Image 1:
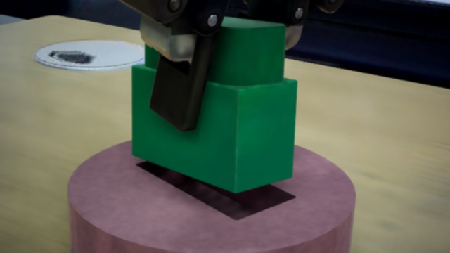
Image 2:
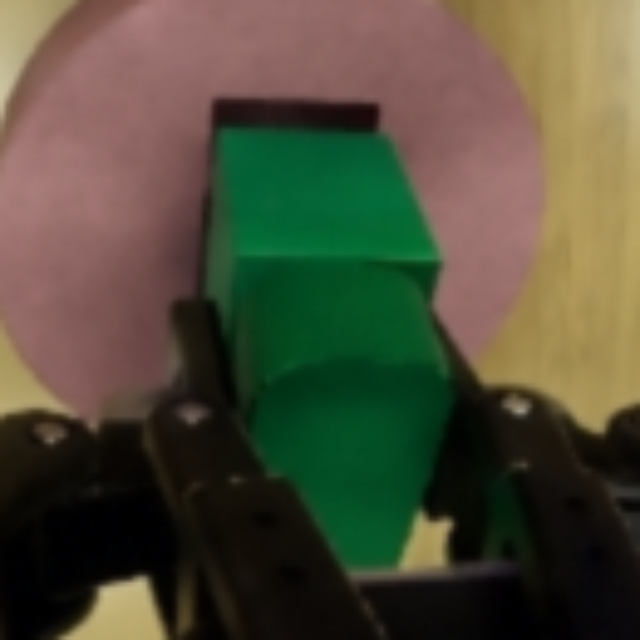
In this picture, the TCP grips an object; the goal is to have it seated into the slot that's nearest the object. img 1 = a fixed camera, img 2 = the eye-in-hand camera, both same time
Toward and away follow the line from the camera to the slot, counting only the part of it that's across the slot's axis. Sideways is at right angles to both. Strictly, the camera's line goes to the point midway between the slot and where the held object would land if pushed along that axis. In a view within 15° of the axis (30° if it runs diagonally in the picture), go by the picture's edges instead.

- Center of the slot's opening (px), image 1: [212, 180]
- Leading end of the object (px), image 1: [208, 165]
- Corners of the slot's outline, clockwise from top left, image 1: [134, 164], [193, 147], [297, 197], [236, 220]
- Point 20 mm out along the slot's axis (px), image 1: [213, 133]
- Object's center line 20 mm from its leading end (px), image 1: [210, 117]
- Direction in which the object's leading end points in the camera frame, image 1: [-0.03, 0.97, 0.24]
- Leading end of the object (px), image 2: [286, 274]
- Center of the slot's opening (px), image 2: [279, 250]
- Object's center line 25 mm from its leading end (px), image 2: [303, 361]
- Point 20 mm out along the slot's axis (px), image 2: [300, 307]
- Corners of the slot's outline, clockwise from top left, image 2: [212, 97], [381, 103], [332, 377], [187, 380]
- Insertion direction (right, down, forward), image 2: [-0.11, -0.53, 0.84]
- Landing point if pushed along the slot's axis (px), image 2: [280, 258]
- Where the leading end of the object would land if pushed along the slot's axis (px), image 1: [208, 178]
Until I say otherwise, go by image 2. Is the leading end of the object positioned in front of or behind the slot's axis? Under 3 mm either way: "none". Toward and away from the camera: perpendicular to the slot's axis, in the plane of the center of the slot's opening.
none
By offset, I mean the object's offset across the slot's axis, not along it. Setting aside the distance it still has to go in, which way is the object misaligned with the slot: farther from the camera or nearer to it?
Farther
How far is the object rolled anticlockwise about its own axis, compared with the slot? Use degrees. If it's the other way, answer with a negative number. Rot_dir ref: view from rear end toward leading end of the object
1.7
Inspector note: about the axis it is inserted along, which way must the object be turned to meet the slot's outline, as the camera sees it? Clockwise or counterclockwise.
clockwise
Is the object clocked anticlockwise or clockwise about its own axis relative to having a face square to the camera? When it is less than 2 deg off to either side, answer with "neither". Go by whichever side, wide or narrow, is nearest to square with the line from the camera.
Clockwise
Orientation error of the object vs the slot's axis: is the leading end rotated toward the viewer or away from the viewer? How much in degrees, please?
2.9 deg toward
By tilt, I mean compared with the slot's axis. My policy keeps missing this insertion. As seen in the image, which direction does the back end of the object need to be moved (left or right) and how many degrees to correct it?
Right, 5.7 degrees
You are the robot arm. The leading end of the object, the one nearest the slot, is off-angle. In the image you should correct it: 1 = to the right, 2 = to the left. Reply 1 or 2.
2
